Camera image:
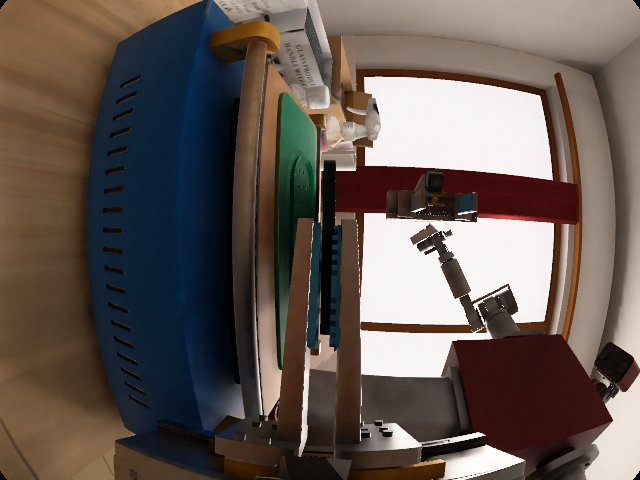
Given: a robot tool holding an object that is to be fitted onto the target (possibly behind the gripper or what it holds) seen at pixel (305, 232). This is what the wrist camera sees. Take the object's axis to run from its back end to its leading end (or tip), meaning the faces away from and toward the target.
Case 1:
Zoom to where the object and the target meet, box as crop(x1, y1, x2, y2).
crop(90, 90, 380, 380)
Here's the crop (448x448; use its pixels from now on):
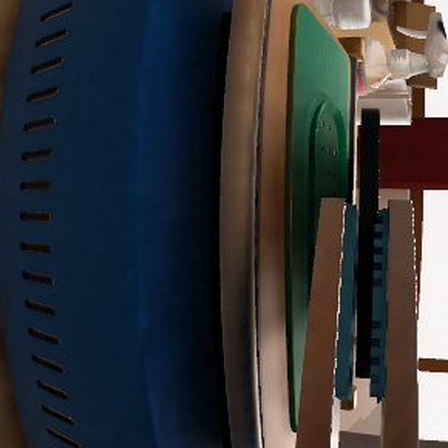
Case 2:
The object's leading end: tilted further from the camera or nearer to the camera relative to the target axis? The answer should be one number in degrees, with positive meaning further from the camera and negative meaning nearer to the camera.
-9
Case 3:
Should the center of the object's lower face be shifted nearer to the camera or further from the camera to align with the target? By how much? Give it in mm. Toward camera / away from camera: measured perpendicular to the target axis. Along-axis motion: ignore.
Can't tell exactly from this view: somewhere between 5.0 mm nearer and 6.0 mm further. I'd look again from closer, or from another side.
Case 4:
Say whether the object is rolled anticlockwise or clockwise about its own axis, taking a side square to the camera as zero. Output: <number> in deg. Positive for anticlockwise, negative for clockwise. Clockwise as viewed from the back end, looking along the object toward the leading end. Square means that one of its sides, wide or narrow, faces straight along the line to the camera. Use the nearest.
+6
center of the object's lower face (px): (365, 221)
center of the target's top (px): (332, 220)
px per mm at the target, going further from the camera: 0.6
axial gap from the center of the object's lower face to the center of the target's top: 14.4 mm
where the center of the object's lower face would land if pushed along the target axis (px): (334, 220)
